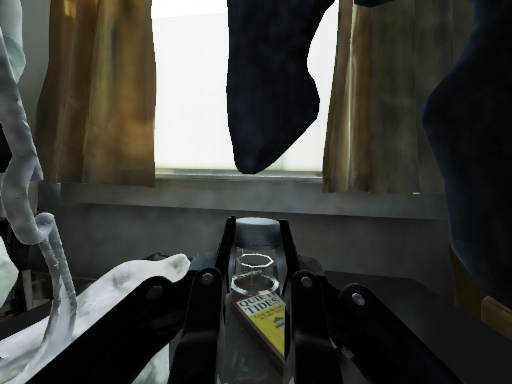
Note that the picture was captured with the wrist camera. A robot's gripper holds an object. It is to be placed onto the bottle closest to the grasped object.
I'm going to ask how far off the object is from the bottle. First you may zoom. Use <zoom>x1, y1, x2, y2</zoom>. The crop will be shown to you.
<zoom>200, 180, 300, 280</zoom>
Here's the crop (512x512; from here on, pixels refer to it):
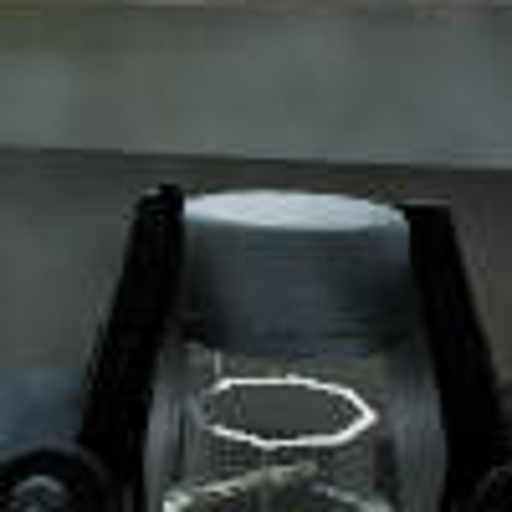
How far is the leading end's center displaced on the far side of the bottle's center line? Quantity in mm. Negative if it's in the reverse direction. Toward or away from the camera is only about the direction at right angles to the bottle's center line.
-0.2
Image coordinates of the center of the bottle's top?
[281, 408]
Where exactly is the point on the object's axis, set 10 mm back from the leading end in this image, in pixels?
[293, 241]
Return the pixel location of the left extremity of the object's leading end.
[171, 317]
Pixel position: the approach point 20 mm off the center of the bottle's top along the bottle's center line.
[288, 242]
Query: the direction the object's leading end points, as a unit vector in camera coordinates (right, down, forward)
[-0.05, 1.00, -0.01]
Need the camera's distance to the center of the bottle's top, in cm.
11.6 cm
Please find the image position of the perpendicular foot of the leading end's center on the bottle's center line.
[284, 323]
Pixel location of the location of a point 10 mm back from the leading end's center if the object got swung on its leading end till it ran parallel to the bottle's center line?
[293, 241]
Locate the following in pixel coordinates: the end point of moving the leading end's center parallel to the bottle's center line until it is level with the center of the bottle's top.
[285, 409]
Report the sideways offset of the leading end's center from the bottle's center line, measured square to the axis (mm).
0.6 mm
